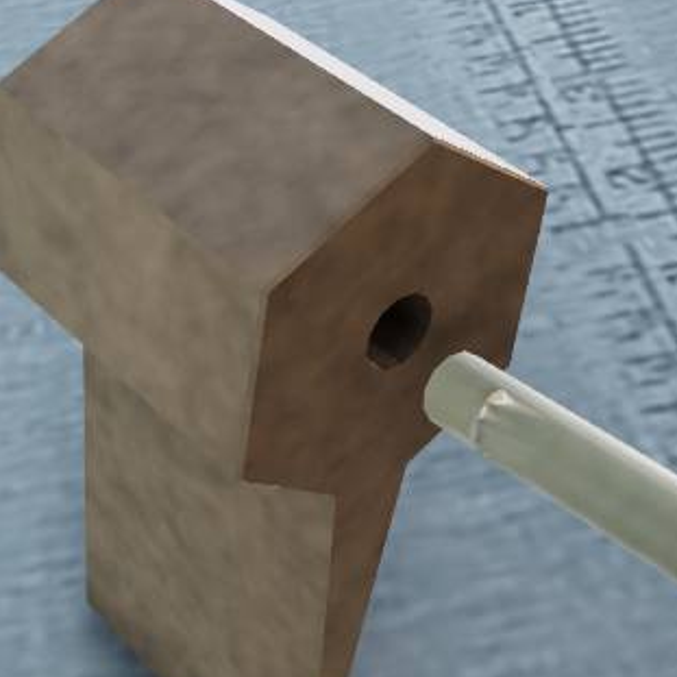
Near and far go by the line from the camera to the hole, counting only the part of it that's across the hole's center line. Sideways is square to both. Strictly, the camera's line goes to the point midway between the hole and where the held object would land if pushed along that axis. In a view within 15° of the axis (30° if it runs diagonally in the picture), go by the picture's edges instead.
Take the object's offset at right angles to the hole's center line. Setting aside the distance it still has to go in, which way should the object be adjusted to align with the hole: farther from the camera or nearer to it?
Farther

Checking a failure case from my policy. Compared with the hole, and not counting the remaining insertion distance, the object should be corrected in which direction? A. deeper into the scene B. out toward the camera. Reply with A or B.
A

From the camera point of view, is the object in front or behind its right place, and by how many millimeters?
In front, 4 mm

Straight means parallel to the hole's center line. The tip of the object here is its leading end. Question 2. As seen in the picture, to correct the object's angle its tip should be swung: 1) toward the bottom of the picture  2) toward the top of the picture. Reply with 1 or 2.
2

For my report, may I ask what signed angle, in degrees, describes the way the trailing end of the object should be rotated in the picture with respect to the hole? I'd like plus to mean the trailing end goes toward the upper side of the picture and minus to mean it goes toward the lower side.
-3.7°

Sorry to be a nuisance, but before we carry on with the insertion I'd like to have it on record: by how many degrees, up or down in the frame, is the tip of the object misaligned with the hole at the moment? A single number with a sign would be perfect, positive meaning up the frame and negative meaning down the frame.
-3.7°

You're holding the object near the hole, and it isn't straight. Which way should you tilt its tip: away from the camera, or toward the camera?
toward

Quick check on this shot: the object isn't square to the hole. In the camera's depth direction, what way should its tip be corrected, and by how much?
Toward the camera, 10.2°
